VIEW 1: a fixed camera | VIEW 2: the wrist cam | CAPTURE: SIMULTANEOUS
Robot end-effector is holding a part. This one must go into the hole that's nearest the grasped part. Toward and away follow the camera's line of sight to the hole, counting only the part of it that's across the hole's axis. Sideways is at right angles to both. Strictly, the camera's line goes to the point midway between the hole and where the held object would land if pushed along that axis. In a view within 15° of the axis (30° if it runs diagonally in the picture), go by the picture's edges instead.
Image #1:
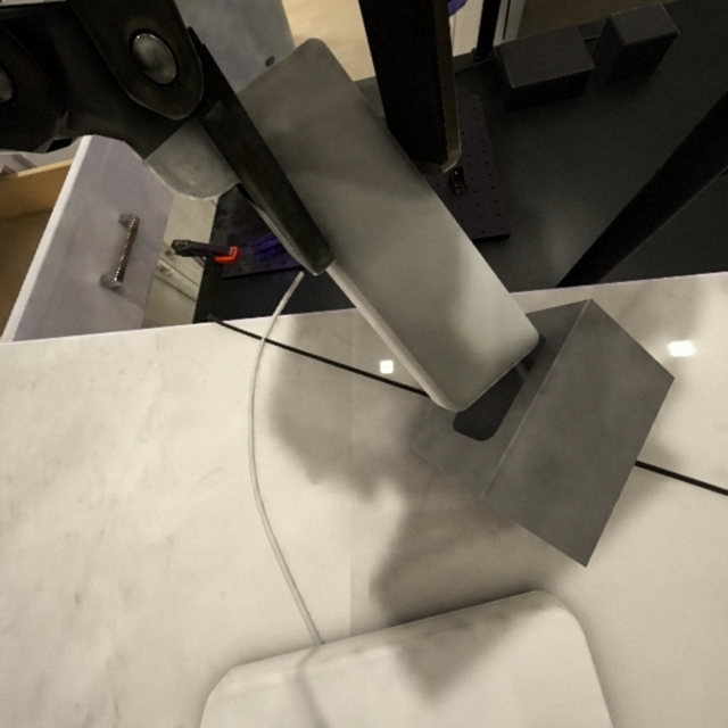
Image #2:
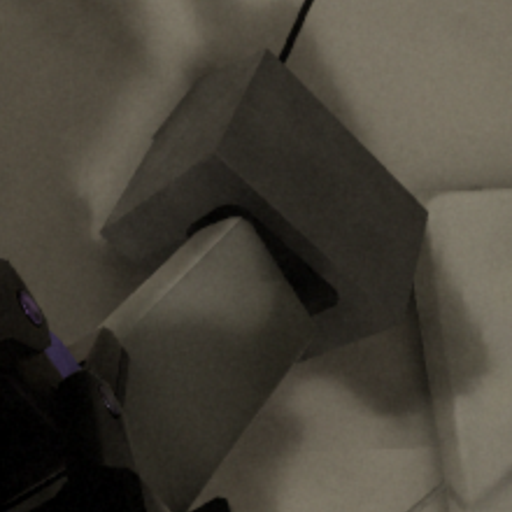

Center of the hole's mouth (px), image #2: [262, 266]
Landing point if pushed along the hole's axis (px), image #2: [267, 263]
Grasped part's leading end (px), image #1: [489, 376]
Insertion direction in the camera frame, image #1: [0.80, 0.56, 0.19]
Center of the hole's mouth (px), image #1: [495, 384]
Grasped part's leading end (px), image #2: [261, 277]
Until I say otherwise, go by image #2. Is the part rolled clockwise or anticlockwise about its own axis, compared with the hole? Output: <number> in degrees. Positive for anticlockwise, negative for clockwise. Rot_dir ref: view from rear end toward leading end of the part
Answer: -7
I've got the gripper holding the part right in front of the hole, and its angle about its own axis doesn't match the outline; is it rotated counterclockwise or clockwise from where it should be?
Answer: It's rotated 7° clockwise from where it should be.
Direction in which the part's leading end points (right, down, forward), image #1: [0.64, 0.76, 0.11]
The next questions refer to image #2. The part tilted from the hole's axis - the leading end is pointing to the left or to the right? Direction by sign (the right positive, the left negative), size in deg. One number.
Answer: 14
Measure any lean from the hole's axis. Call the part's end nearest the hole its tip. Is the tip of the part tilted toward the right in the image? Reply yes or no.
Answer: yes
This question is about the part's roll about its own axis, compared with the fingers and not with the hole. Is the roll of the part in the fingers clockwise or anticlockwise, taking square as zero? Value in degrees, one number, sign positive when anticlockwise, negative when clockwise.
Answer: 2
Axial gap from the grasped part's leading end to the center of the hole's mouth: 0.0052 m
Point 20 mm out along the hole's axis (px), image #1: [455, 353]
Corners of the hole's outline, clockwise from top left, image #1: [500, 339], [552, 332], [488, 445], [448, 428]
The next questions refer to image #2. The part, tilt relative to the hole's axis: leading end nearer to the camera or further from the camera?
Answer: Further
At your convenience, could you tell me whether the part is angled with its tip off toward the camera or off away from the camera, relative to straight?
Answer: Away
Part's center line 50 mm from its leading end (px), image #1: [401, 264]
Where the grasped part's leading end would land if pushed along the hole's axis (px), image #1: [499, 384]
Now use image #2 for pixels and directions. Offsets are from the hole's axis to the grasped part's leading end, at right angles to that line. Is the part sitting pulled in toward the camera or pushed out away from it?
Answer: Pulled in toward the camera, 1.7 mm.
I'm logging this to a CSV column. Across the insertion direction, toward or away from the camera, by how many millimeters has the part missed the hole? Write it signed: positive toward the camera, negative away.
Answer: 1.7
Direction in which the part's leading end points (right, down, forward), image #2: [0.50, -0.55, 0.67]
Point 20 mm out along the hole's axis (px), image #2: [241, 321]
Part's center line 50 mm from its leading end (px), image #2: [156, 399]
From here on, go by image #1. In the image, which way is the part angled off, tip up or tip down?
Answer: Tip down
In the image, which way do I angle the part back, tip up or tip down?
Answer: Tip up
